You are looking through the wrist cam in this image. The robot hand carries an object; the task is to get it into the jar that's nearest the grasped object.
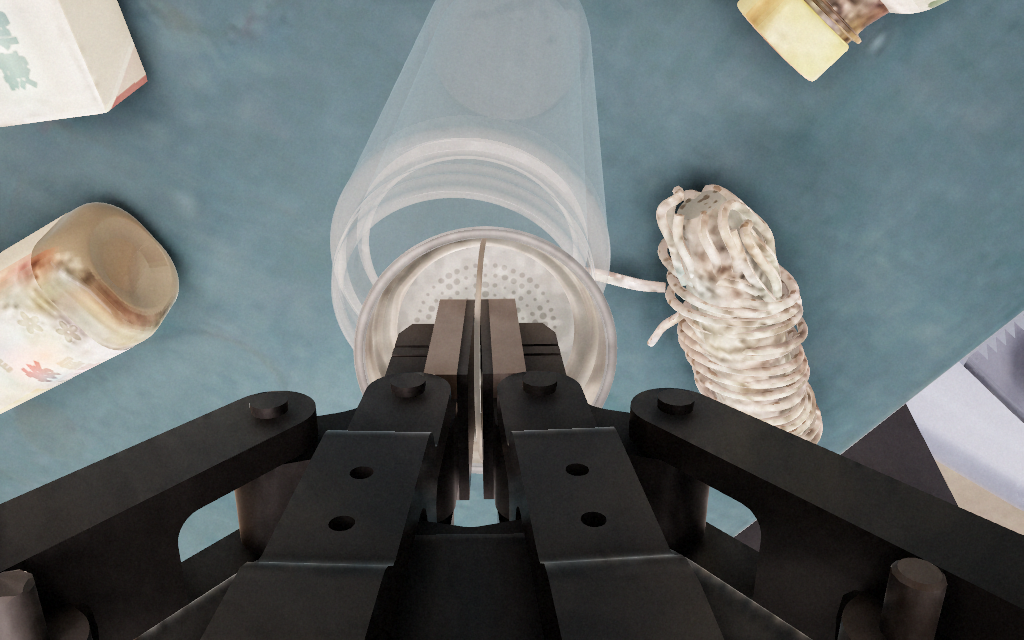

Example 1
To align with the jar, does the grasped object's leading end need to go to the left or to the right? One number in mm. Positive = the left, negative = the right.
+6.1
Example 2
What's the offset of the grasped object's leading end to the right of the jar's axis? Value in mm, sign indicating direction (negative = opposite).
+6.1
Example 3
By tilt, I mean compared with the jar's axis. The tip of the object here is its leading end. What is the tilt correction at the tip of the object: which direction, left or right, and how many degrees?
Right, 2.1°
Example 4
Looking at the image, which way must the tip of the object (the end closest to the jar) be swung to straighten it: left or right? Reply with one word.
right
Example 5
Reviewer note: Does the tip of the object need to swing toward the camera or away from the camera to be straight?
The tip needs to swing 17.7° toward the camera.
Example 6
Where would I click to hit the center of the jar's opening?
(461,307)
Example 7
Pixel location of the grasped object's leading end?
(485,332)
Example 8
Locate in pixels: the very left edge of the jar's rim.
(340,288)
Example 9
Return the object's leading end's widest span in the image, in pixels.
202
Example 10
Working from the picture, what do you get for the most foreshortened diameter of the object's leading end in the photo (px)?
190
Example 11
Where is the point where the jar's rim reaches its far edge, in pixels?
(448,397)
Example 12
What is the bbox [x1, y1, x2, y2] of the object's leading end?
[384, 233, 585, 423]
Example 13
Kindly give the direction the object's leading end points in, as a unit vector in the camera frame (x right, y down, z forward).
[-0.03, -0.31, 0.95]
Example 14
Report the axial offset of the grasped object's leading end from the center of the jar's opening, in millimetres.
8.4
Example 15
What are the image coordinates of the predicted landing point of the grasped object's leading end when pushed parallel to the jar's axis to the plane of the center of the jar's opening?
(488,309)
